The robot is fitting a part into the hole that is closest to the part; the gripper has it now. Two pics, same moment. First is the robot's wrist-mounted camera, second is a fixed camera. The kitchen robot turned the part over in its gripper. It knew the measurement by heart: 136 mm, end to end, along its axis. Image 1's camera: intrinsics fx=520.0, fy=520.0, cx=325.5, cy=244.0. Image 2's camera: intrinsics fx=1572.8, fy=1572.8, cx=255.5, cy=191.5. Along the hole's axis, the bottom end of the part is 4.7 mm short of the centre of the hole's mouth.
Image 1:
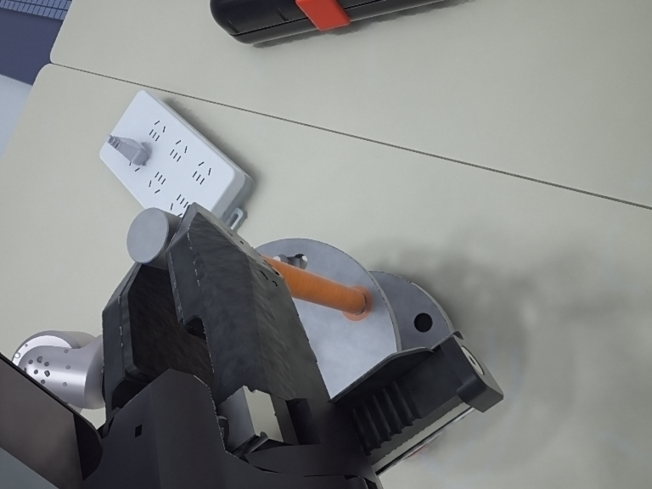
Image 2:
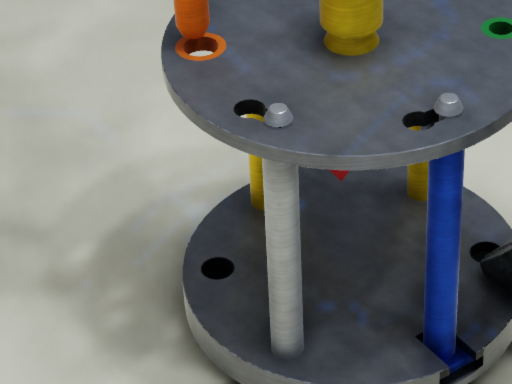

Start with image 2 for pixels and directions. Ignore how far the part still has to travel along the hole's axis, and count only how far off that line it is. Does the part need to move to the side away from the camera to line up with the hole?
No

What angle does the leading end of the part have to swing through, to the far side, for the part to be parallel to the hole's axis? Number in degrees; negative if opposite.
0

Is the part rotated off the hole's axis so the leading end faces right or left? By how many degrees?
right, 1 degree

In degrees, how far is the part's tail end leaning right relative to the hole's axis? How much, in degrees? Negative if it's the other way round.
-1

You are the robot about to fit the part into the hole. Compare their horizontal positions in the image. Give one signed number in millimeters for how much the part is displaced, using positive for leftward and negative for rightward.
+2 mm

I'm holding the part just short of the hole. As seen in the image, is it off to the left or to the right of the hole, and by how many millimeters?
To the left, 2 mm
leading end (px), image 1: (357, 302)
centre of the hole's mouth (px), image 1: (356, 303)
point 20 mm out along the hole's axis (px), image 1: (337, 298)
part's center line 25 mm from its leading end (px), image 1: (333, 295)
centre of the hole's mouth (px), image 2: (200, 46)
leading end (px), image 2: (193, 32)
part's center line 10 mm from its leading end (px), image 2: (191, 8)
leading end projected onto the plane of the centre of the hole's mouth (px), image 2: (194, 43)
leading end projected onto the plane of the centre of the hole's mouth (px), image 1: (361, 303)

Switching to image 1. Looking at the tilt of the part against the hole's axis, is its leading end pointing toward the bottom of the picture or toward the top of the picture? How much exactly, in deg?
down, 1 degree
